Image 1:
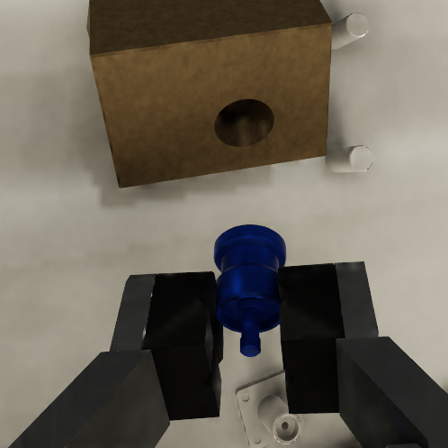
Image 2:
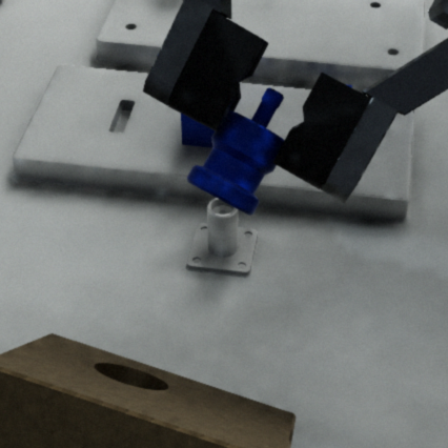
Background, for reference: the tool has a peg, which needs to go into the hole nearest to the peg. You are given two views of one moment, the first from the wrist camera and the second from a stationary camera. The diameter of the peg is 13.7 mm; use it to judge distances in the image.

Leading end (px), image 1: (250, 246)
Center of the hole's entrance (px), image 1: (244, 123)
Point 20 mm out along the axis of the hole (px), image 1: (261, 182)
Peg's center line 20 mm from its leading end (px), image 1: (250, 343)
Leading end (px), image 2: (218, 198)
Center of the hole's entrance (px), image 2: (131, 376)
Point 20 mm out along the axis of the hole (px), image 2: (163, 273)
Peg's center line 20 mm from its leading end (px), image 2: (271, 99)
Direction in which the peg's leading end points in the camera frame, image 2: [-0.48, 0.87, 0.08]
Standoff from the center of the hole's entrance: 36.0 mm
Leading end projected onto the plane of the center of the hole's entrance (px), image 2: (160, 385)
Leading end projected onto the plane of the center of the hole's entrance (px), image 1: (221, 128)
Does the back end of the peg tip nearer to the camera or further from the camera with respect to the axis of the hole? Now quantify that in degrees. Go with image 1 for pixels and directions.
Further, 0.1 degrees
